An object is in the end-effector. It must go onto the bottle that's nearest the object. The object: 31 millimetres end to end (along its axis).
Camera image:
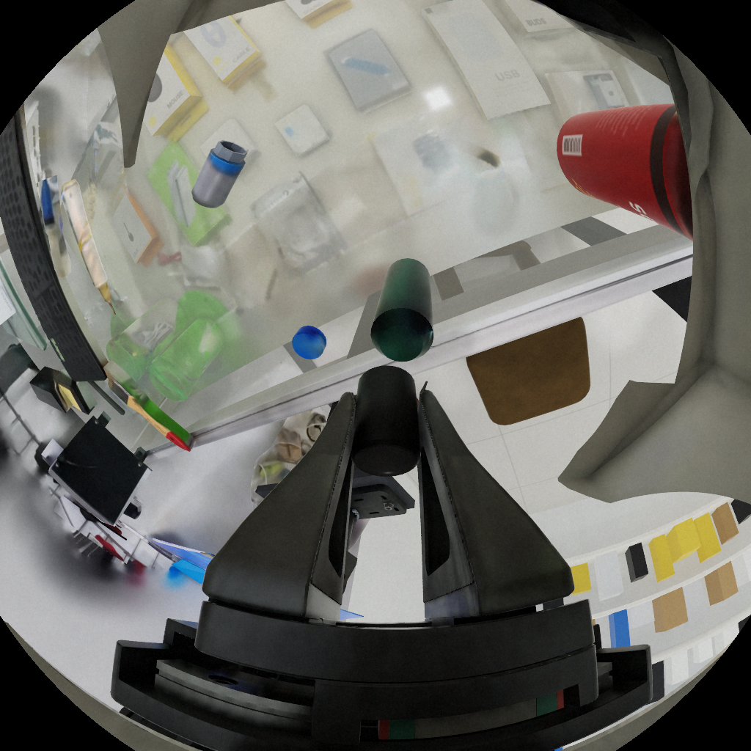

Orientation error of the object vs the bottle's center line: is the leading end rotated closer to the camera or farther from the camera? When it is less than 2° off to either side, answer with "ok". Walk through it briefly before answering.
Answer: Leading end at (386, 387)
30 mm back along its center line: (385, 457)
If it were straight, that would be at (376, 454)
The difference has a component of 2.8 px farther from the camera
At about 1.9 px/mm, that's 2.8 / 1.9 = 1.5 mm
Its back end leans asin(1.5 / 30) = 3° that way, so its leading end points closer to the camera
Answer: closer
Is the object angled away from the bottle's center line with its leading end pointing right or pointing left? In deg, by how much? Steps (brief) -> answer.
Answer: Leading end at (386, 387)
30 mm back along its center line: (385, 457)
If it were straight, that would be at (376, 454)
The difference has a component of 10.1 px right
At about 3.35 px/mm, that's 10.1 / 3.35 = 3.0 mm
Its back end leans asin(3.0 / 30) = 6° that way, so its leading end points left
Answer: left, 6°
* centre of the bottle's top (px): (401, 344)
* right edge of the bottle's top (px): (424, 347)
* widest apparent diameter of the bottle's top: 47 px
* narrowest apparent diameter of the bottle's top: 39 px
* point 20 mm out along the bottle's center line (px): (397, 373)
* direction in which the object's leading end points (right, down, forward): [0.03, -0.68, 0.73]
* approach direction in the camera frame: [0.13, -0.64, 0.76]
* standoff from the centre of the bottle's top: 27.6 mm
